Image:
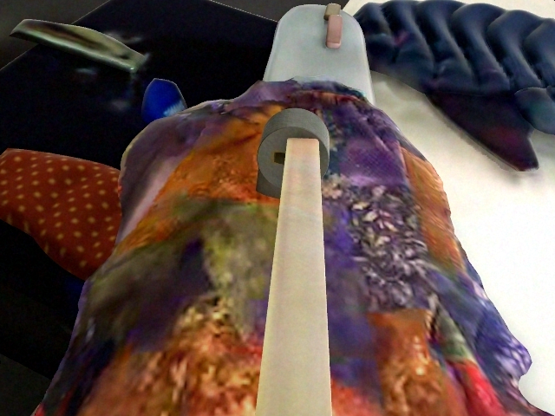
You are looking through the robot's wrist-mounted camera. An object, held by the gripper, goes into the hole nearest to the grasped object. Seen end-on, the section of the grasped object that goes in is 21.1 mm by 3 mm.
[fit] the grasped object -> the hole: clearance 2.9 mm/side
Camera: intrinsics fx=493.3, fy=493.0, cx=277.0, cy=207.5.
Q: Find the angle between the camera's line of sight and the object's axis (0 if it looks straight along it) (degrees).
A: 20
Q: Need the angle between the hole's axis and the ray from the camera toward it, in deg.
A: 28
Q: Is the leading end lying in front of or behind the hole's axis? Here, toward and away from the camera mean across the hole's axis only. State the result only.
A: In front
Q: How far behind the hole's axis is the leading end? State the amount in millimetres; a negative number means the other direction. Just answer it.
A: -17
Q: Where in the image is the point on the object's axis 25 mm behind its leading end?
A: x=302, y=153
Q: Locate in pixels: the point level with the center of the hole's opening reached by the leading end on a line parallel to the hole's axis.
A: x=303, y=139
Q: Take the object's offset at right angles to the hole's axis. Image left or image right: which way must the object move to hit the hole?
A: Image left
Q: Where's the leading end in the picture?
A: x=303, y=139
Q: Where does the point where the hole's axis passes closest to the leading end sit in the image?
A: x=292, y=161
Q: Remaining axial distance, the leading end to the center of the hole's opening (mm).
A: 1 mm
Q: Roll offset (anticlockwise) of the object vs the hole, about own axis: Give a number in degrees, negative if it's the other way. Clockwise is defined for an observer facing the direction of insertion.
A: 7
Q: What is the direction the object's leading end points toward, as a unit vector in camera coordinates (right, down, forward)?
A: [0.06, -0.46, 0.88]
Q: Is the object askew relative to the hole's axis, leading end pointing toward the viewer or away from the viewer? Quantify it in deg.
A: 6° away
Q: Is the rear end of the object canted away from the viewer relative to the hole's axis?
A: No
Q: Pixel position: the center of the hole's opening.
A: x=292, y=160
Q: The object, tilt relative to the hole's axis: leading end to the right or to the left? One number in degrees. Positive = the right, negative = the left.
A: -1
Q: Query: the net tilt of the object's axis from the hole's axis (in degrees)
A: 6
